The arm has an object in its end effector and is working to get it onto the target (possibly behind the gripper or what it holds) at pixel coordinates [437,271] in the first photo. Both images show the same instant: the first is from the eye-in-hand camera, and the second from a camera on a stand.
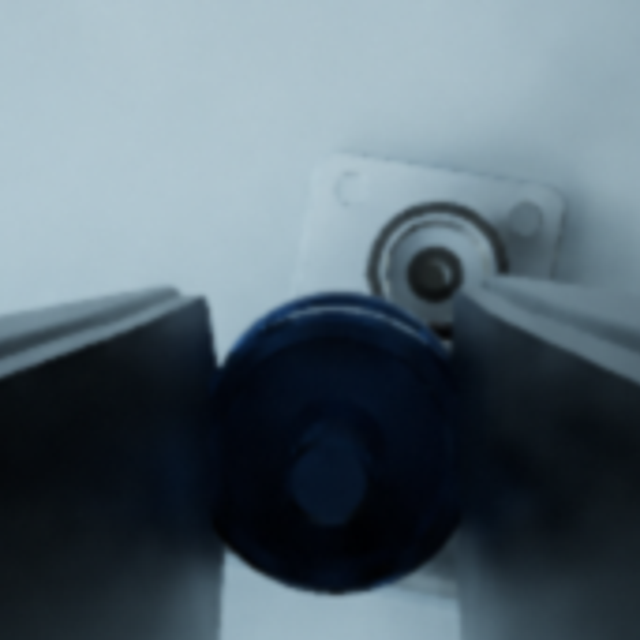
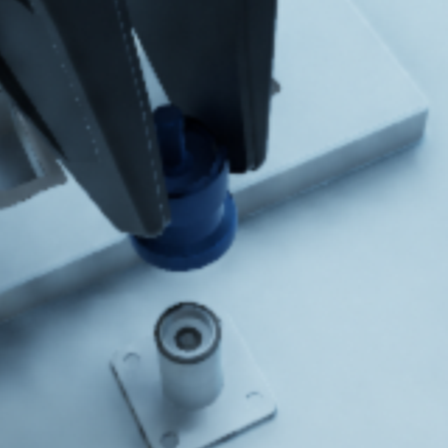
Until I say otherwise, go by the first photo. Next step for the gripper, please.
Tilt the object's upper end 5° up in the image, pivoting on its leading end. Shift the object 5.9 mm right and 8.5 mm up in the image. Then push it straight on.
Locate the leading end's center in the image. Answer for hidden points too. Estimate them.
(338, 416)
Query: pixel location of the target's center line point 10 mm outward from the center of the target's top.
(451, 254)
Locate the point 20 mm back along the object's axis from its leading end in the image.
(329, 475)
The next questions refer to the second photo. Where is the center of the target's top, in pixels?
(187, 331)
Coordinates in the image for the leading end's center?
(183, 227)
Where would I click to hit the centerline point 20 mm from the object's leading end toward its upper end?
(167, 123)
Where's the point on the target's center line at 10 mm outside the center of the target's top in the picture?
(184, 293)
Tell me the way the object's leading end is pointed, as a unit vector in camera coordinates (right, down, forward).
[0.09, 0.69, 0.72]
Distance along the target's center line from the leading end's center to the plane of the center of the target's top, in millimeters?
7.6 mm
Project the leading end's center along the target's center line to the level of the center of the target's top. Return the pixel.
(185, 257)
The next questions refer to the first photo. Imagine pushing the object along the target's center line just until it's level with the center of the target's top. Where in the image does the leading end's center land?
(338, 413)
